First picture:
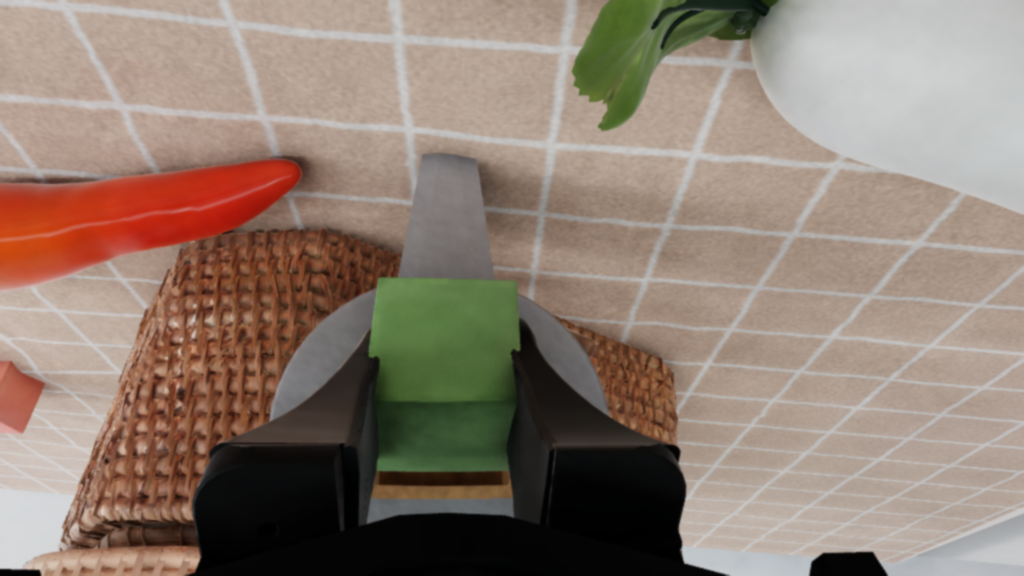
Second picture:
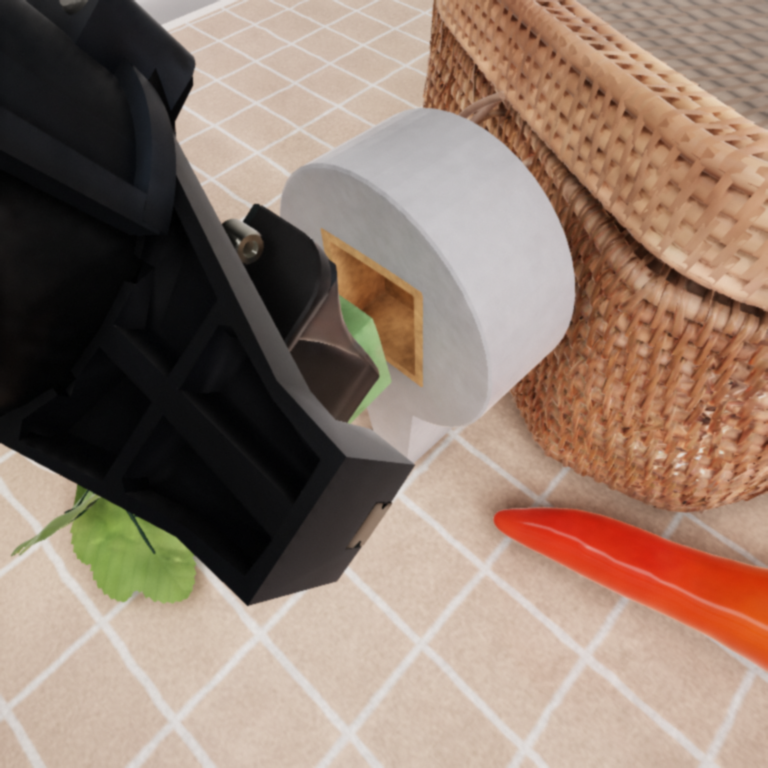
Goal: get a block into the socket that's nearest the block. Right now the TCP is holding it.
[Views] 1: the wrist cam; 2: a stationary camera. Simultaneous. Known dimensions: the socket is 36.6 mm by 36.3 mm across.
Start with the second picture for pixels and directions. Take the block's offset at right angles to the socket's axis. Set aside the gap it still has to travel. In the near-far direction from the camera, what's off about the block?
It's too near the camera.
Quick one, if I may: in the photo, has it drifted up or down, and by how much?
Up, 1.7 mm
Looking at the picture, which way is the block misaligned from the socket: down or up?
Up
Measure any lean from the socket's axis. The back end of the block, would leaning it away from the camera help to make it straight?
No
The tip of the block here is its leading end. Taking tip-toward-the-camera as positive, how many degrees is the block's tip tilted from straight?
7 degrees
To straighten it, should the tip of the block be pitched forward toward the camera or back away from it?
The tip should be pitched back away from the camera.
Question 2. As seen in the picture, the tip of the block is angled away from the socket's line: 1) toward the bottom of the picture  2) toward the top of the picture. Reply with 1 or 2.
2
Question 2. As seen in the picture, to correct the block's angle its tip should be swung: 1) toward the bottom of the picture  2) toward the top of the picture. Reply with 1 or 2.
1
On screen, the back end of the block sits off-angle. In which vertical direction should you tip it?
Up
